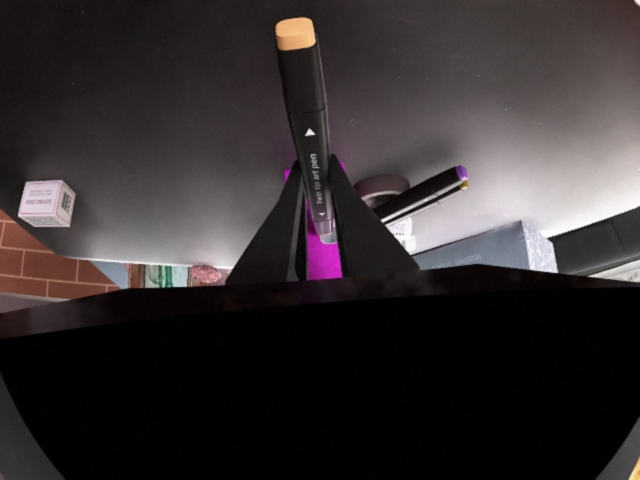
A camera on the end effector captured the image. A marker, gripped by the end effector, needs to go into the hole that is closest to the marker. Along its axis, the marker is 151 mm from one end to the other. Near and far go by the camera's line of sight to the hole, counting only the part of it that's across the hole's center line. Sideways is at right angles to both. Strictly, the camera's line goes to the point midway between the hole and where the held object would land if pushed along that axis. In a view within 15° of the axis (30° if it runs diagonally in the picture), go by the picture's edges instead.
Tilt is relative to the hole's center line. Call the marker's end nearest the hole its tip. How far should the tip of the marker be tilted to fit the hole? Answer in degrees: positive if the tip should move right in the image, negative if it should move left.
+5.7°

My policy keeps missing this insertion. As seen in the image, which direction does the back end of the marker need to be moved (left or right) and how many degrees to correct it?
Left, 5.7 degrees

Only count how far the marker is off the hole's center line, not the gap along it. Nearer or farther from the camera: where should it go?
nearer

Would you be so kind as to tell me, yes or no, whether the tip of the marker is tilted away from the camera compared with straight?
No

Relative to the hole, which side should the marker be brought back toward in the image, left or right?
Right

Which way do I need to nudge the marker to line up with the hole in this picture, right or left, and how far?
Right, 4.0 mm

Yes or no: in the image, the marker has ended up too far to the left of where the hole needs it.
Yes
